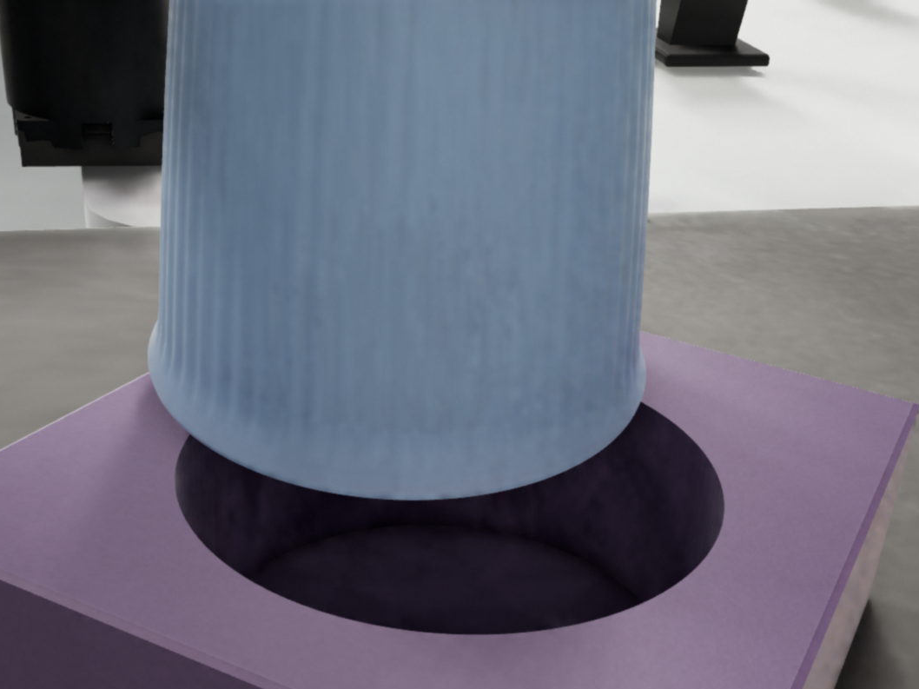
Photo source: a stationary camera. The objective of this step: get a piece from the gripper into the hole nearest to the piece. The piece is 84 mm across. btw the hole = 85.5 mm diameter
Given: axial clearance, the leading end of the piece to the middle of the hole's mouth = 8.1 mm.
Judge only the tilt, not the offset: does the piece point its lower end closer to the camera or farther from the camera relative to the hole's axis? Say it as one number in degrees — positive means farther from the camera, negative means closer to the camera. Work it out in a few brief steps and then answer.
If it were straight, the piece would be seen about 65° from end-on
It's seen about 59° from end-on
Its rear end leans 65 - 59 = 6° closer to the camera, so its lower end points farther from the camera
=> 6
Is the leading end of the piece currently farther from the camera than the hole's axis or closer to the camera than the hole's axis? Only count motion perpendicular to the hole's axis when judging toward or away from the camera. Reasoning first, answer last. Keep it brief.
Lower end at [402, 352], hole at [455, 466]
Gap along the axis ≈ 8.1 mm
Pushed straight in, it lands at [400, 394]
Its miss has a component of 68.6 px farther from the camera
Scale that way ≈ 2.84 px/mm
Offset = 68.6 / 2.84 = 24.2 mm
=> Farther
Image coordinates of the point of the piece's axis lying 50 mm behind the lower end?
[415, 66]
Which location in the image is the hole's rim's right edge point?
[719, 480]
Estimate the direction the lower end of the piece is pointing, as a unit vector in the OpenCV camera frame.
[-0.10, 0.83, 0.56]
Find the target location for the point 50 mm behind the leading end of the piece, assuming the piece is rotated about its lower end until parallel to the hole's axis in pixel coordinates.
[416, 56]
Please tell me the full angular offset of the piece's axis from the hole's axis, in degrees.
6°
